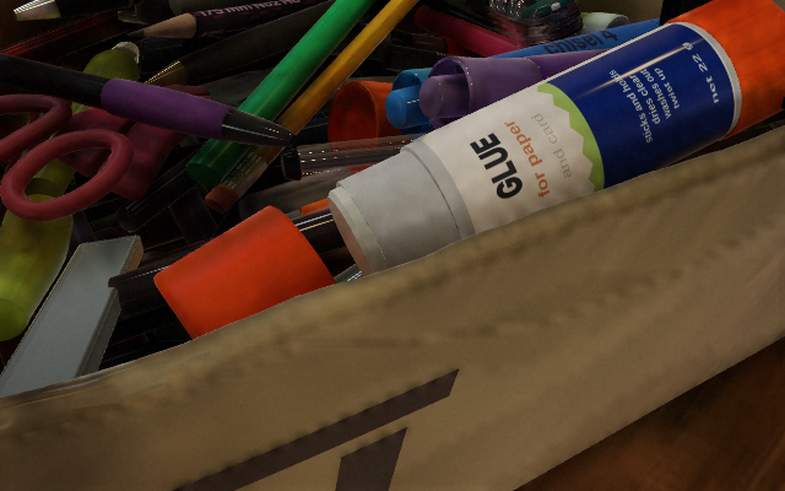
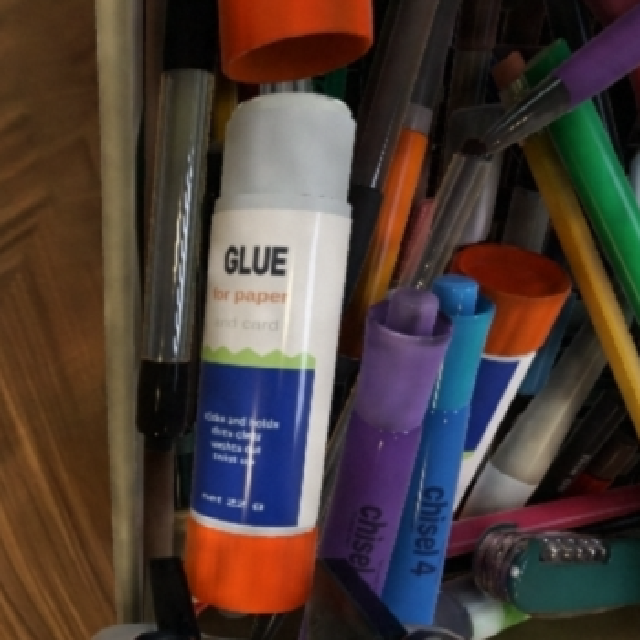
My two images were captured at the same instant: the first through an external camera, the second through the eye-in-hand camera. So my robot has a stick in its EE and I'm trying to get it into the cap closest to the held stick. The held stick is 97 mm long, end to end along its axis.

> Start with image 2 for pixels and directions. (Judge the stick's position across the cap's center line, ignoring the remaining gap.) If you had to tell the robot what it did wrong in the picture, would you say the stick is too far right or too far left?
I'd say it's too far left.

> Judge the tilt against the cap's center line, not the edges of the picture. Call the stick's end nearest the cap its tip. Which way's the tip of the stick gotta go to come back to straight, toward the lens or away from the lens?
Toward

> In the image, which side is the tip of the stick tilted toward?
Right
